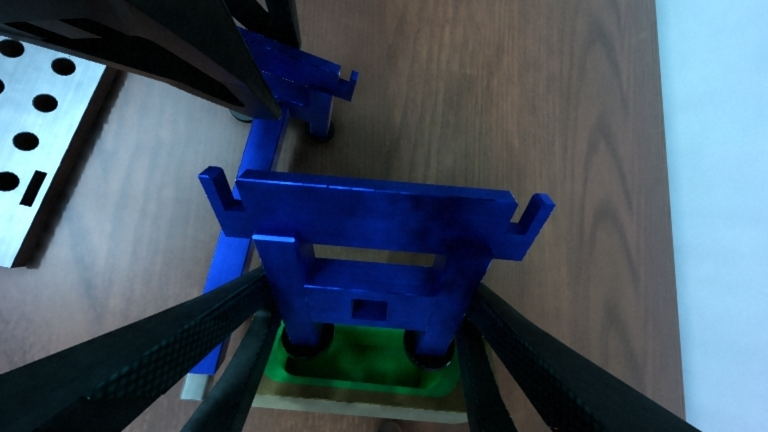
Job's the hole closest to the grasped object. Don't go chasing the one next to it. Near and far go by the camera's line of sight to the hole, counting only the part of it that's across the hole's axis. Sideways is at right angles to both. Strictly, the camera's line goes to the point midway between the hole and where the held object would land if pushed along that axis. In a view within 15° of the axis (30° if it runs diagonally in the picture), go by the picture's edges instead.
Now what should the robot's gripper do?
Tilt the grasped object's rear end 10.2 deg right and 5.1 deg toward the camera, pivoting on its leading end. Shift the grasped object 2.0 mm toward the camera. Then guide it straight in.

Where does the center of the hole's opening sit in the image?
(364, 350)

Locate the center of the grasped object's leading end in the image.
(368, 339)

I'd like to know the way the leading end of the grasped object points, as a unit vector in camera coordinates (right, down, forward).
[-0.07, 0.77, 0.63]

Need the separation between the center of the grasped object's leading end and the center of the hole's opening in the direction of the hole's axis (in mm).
9.5 mm

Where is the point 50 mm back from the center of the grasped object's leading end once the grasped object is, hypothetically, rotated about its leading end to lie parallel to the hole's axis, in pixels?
(393, 289)

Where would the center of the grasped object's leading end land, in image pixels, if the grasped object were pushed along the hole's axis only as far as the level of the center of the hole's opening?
(365, 345)
